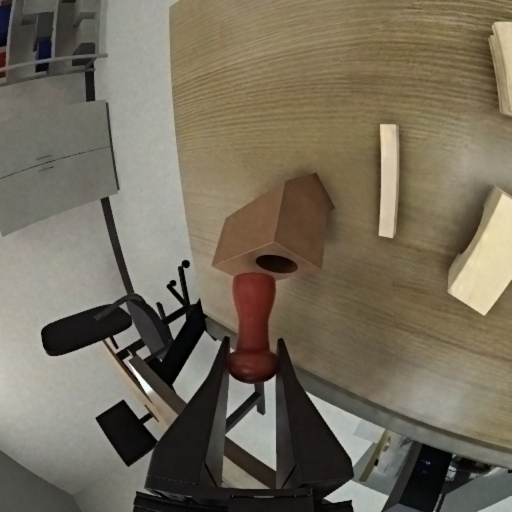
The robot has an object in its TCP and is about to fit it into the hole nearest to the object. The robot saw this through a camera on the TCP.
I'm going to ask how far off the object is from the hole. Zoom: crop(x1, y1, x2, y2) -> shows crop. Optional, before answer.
crop(140, 220, 350, 430)
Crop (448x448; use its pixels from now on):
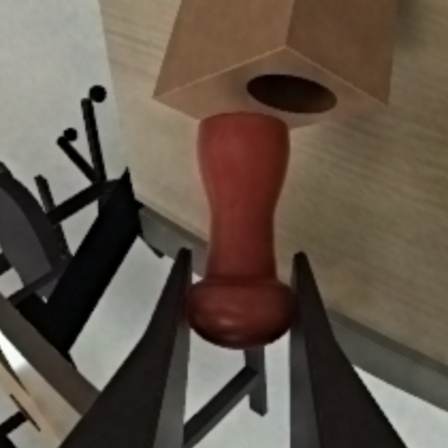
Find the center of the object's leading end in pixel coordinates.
(243, 126)
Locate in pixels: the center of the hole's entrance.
(291, 95)
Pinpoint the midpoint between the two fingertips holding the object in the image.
(246, 265)
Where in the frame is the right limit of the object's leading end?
(289, 127)
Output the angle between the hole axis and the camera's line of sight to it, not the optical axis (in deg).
67 degrees
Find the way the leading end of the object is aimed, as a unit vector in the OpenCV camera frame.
[0.01, -0.92, 0.40]
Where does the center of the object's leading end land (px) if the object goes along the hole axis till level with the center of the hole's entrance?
(252, 83)
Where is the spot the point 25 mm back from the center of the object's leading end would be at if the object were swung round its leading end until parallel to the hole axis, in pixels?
(223, 217)
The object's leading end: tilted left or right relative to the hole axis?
Left
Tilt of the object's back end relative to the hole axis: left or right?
Right
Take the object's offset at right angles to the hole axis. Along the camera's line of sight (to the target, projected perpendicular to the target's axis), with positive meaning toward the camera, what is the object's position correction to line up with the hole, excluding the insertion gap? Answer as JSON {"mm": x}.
{"mm": -2.6}
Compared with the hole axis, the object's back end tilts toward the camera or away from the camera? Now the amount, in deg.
Away, 1 degree
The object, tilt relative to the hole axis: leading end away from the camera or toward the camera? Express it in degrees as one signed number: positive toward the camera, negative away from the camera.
+1
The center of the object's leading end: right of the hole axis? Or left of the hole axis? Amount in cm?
Left, 1.11 cm
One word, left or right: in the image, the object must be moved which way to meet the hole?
right
